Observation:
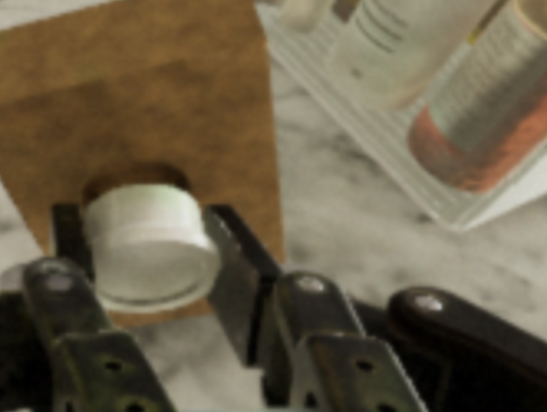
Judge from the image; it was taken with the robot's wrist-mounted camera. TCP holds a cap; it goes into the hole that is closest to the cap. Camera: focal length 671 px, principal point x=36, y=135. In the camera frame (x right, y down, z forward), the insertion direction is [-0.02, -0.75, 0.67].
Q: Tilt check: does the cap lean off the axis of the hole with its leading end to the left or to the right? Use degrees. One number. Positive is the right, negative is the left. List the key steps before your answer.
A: Leading end at x=140, y=218
10 mm back along its center line: x=145, y=253
If it were straight, that would be at x=145, y=253
The difference has a component of 0.2 px to the left
At about 4.25 px/mm, that's 0.2 / 4.25 = 0.0 mm
Its tail end leans asin(0.0 / 10) = 0° that way
So: 0
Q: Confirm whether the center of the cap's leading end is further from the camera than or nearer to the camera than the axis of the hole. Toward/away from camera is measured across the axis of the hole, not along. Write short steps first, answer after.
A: Leading end at x=140, y=218, hole at x=136, y=196
Gap along the axis ≈ 17.1 mm
Pushed straight in, it lands at x=132, y=164
Its miss has a component of 31.8 px nearer to the camera
Scale that way ≈ 2.23 px/mm
Offset = 31.8 / 2.23 = 14.3 mm
So: Nearer
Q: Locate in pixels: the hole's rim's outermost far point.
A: x=140, y=226
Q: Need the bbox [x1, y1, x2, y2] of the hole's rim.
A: [81, 161, 192, 226]
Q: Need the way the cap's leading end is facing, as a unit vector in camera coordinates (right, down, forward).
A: [-0.02, -0.76, 0.65]
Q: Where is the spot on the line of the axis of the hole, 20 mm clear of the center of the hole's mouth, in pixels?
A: x=145, y=258
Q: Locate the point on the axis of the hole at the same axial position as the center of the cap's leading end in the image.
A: x=144, y=248
